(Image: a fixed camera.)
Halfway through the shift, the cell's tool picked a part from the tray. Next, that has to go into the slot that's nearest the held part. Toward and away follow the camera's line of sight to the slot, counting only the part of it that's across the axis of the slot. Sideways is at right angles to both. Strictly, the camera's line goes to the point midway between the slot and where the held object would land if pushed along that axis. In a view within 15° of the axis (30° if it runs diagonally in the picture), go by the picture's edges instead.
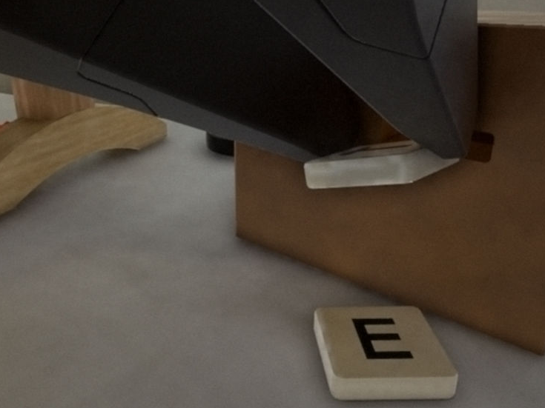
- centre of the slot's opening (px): [433, 138]
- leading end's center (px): [407, 152]
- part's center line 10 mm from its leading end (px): [380, 162]
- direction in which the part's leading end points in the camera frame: [0.69, -0.21, 0.69]
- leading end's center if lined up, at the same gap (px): [430, 139]
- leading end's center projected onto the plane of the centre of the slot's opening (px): [410, 151]
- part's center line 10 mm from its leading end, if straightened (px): [380, 166]

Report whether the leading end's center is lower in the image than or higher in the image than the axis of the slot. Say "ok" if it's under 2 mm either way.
ok

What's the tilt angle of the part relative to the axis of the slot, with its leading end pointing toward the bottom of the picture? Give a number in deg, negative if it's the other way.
+4

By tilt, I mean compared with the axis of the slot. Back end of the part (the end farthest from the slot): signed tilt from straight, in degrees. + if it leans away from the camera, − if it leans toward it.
-2°

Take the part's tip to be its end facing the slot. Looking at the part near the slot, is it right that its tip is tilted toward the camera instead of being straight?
No

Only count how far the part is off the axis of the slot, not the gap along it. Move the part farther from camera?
No

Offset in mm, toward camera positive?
-5.0 mm

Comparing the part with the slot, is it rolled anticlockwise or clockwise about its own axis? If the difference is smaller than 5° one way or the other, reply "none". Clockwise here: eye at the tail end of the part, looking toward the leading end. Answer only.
anticlockwise

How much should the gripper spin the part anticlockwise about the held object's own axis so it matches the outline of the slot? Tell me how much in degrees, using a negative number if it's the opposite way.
-17
